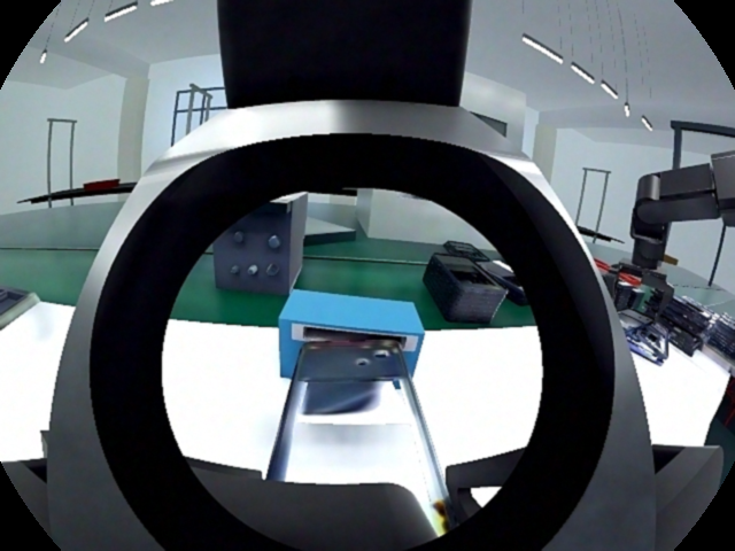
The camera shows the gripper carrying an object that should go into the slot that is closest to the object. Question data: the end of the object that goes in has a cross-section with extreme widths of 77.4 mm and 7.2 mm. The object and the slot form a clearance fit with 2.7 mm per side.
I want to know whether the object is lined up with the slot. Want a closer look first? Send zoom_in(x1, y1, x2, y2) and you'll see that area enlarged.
zoom_in(240, 250, 520, 530)
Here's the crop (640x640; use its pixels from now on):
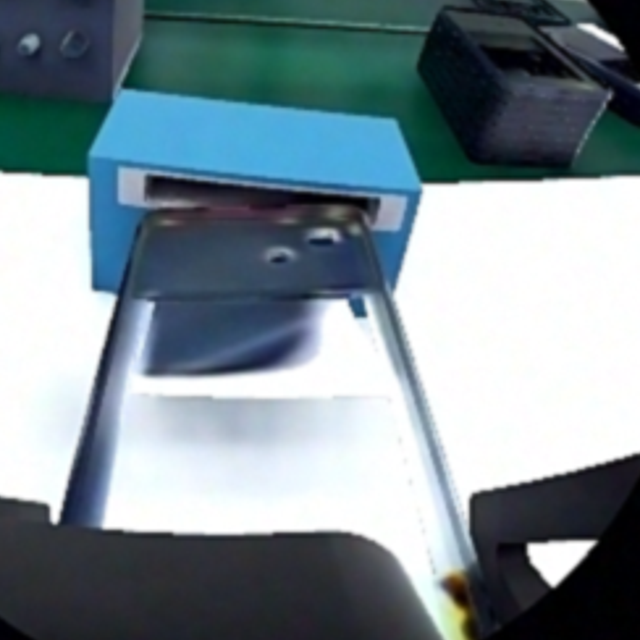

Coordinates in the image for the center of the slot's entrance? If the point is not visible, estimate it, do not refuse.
(262, 202)

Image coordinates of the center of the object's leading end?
(253, 214)

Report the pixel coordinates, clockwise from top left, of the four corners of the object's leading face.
(154, 207), (351, 203), (350, 220), (156, 224)

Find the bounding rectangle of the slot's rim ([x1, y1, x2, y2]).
[144, 173, 381, 226]

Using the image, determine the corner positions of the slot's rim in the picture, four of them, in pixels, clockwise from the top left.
(145, 173), (381, 197), (374, 226), (144, 203)

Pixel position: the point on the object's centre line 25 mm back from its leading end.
(253, 253)

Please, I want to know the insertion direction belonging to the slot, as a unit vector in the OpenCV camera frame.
[-0.03, -0.35, 0.94]

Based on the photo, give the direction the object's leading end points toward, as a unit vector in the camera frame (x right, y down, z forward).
[-0.06, -0.27, 0.96]

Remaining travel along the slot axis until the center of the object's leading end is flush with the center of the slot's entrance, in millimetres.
2.2 mm

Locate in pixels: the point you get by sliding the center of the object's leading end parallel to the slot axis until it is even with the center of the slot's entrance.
(253, 211)

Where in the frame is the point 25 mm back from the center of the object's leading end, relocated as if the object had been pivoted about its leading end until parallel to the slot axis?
(251, 259)

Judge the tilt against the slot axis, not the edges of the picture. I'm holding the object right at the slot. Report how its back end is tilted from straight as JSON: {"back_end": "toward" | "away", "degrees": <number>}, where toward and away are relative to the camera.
{"back_end": "toward", "degrees": 5}

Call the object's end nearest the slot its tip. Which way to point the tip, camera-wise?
Toward the camera.

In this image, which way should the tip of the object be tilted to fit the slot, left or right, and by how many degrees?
Right, 2 degrees

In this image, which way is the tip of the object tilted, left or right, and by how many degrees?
Left, 2 degrees

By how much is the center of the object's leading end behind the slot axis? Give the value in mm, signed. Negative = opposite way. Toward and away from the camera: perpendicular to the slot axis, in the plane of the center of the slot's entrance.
+3.9

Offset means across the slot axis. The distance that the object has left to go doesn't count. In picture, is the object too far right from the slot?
No

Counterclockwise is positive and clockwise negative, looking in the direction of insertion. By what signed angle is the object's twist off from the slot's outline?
+7°

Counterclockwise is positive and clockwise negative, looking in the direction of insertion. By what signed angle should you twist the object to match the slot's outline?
-7°

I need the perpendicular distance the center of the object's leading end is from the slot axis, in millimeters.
5.0
